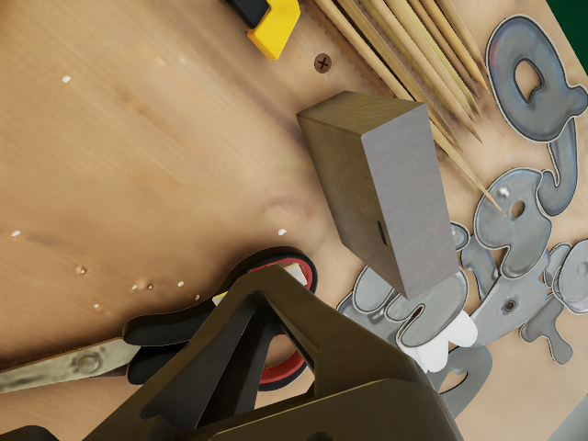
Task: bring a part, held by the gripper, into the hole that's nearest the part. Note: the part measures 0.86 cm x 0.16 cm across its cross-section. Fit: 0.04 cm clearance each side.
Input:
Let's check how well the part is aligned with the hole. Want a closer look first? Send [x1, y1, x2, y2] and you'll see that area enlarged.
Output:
[280, 150, 440, 310]
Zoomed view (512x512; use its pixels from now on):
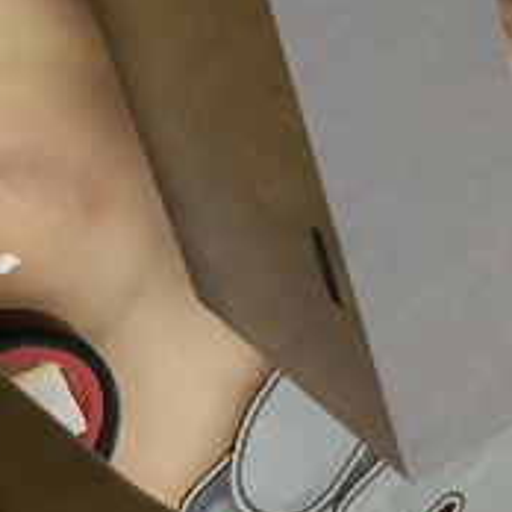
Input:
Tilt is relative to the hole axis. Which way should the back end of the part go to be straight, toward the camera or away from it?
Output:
Toward the camera, by 12°.
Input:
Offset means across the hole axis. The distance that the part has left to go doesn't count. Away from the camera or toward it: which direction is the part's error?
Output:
Away from the camera.
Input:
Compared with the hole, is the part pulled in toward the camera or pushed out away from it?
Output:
Pushed out
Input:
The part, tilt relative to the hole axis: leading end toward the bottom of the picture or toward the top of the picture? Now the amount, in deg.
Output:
6° down
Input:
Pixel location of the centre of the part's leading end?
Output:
[72, 395]
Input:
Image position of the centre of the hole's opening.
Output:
[325, 266]
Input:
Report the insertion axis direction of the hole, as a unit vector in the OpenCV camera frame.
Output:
[0.87, -0.46, 0.17]
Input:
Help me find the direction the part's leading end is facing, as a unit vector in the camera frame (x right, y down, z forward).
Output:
[0.92, -0.39, -0.05]
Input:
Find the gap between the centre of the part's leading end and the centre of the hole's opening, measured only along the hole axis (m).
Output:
0.027
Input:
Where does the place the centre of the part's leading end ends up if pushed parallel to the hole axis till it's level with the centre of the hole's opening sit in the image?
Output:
[295, 272]
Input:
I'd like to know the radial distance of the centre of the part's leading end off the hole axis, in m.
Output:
0.009
